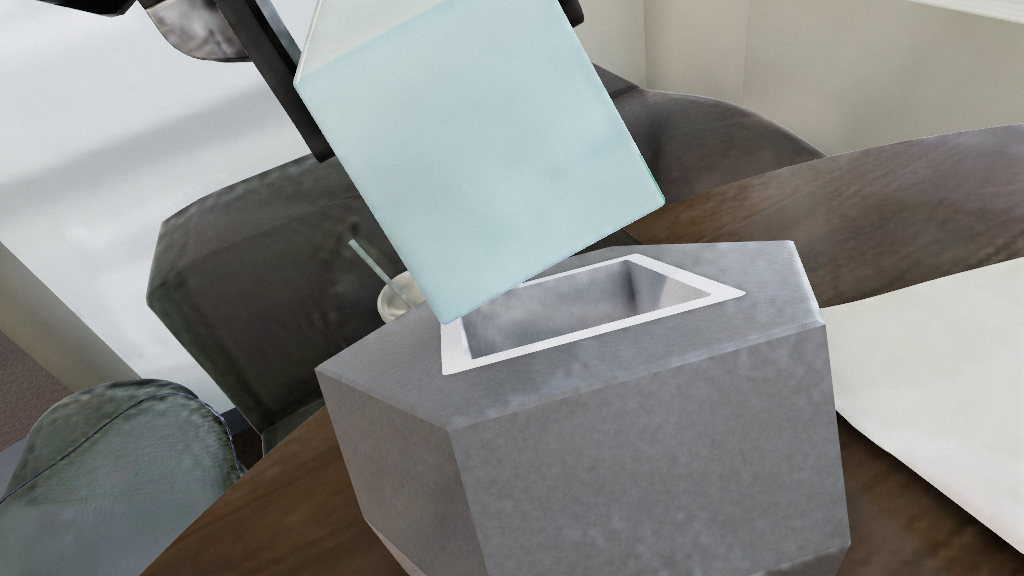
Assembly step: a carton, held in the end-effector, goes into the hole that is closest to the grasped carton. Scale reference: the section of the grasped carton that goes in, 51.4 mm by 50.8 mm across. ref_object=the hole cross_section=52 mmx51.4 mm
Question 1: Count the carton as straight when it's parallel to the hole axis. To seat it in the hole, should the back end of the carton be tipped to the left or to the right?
right
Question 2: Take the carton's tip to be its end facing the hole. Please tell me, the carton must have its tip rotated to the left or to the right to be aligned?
To the left.
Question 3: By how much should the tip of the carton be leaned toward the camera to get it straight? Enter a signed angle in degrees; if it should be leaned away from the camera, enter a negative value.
-5°
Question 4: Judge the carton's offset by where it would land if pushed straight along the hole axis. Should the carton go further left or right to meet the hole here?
right
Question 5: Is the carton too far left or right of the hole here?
left
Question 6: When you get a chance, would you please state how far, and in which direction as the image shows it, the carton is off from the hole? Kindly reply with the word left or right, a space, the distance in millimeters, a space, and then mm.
left 3 mm
